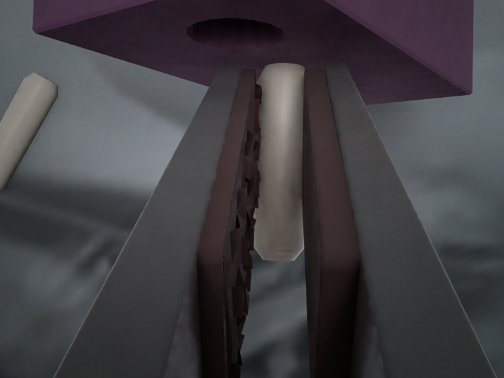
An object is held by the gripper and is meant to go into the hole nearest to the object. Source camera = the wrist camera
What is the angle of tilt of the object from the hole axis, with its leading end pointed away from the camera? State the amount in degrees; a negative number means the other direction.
-1.2
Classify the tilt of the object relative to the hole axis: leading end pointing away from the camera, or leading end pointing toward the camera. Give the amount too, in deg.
toward, 1.2°
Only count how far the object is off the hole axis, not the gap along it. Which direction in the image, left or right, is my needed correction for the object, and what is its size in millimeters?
Left, 7.9 mm
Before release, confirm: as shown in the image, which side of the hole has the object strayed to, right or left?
Right
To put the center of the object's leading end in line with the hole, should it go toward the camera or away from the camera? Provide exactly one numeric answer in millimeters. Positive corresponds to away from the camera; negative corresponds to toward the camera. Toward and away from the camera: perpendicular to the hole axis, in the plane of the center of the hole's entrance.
-10.7
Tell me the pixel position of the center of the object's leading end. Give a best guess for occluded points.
(284, 65)
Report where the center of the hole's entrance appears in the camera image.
(235, 35)
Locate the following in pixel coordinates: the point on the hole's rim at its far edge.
(237, 49)
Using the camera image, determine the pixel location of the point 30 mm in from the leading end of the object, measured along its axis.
(278, 243)
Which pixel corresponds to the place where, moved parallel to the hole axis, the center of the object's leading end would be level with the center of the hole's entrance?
(285, 56)
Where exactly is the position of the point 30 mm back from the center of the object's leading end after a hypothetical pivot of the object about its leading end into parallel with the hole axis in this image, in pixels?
(279, 243)
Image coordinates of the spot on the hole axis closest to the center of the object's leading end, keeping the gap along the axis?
(235, 44)
